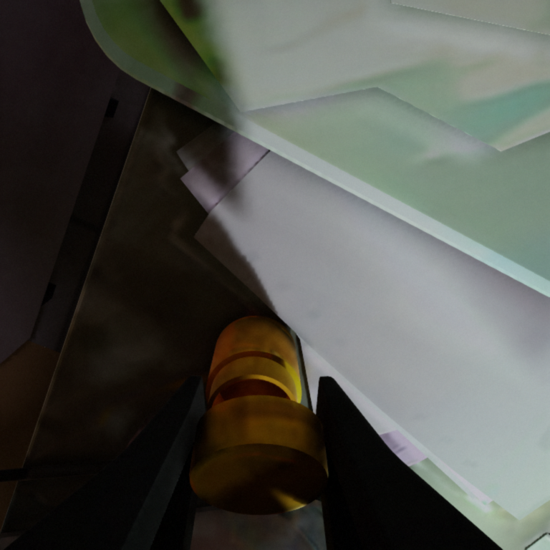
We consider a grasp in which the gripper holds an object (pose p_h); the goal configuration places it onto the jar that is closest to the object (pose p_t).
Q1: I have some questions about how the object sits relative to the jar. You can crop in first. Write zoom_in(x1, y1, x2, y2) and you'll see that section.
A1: zoom_in(140, 260, 430, 550)
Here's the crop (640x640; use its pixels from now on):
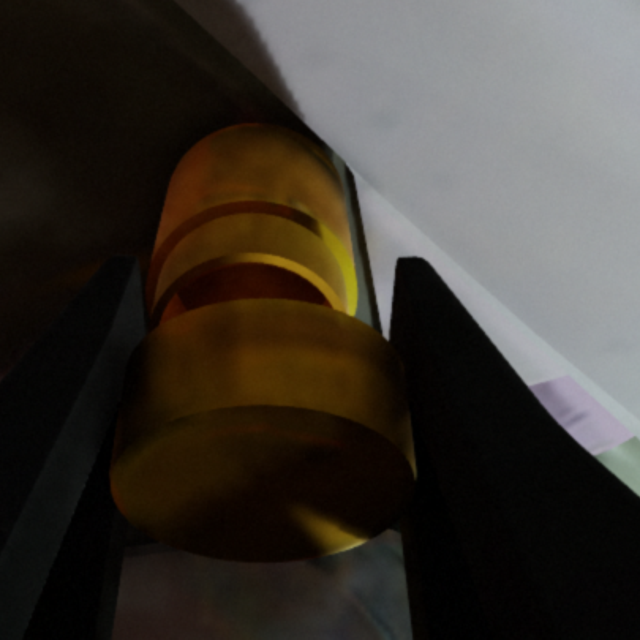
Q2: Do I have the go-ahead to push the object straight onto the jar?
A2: No. Swing the object's back end 19.5 degrees closer to the camera, pivoting on its leading end. Move the object 1.9 mm left and 6.7 mm farther from the camera. Then slide it straight on.
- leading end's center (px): (265, 387)
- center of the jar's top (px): (249, 343)
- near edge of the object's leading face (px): (269, 298)
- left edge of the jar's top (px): (145, 340)
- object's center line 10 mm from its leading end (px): (263, 483)
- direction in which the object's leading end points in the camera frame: [-0.01, -0.60, 0.80]
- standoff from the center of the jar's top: 16.8 mm
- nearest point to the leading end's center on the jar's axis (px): (245, 441)
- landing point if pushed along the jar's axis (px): (267, 294)
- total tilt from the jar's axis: 19.5 degrees
